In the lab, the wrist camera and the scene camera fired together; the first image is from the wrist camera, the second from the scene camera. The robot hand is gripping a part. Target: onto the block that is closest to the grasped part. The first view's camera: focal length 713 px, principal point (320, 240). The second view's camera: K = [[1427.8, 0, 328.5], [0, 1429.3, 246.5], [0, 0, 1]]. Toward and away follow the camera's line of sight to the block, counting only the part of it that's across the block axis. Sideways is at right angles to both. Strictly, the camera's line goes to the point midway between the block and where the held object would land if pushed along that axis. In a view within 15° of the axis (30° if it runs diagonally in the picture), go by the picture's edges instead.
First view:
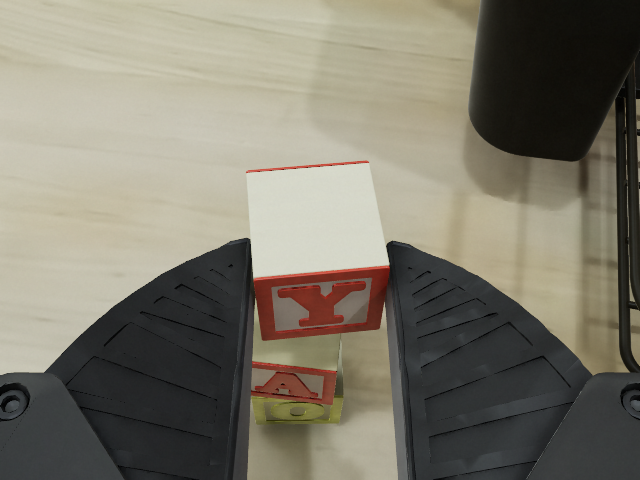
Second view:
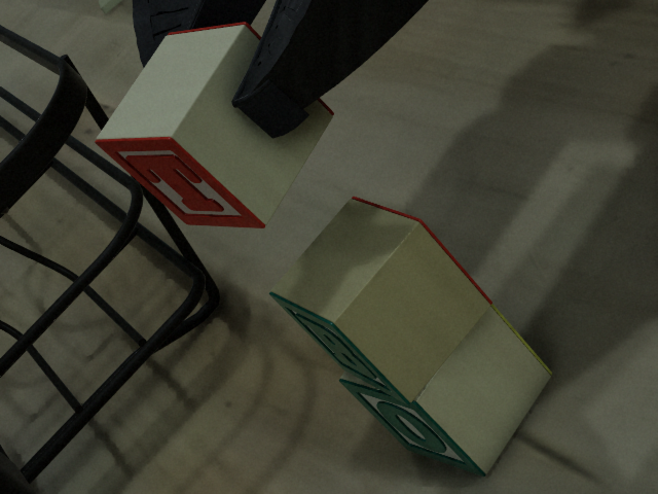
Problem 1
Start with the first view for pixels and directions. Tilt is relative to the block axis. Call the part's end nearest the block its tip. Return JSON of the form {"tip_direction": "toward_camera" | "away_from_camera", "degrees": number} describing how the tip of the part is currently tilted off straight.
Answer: {"tip_direction": "toward_camera", "degrees": 4}
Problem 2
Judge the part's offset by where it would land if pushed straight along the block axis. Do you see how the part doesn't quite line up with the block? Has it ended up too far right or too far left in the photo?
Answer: It's ended up too far right.
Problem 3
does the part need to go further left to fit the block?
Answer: yes
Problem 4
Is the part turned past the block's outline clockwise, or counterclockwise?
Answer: counterclockwise
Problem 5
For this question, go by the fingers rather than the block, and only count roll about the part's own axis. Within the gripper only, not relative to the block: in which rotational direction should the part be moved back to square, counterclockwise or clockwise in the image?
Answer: Clockwise
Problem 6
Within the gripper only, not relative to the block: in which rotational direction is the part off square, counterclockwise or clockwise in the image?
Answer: Counterclockwise
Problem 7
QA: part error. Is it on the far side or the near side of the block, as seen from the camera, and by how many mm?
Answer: Near side, 1.7 mm
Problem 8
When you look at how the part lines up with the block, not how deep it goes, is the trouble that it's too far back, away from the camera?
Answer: No
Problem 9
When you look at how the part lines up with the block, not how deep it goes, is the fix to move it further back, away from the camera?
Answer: Yes
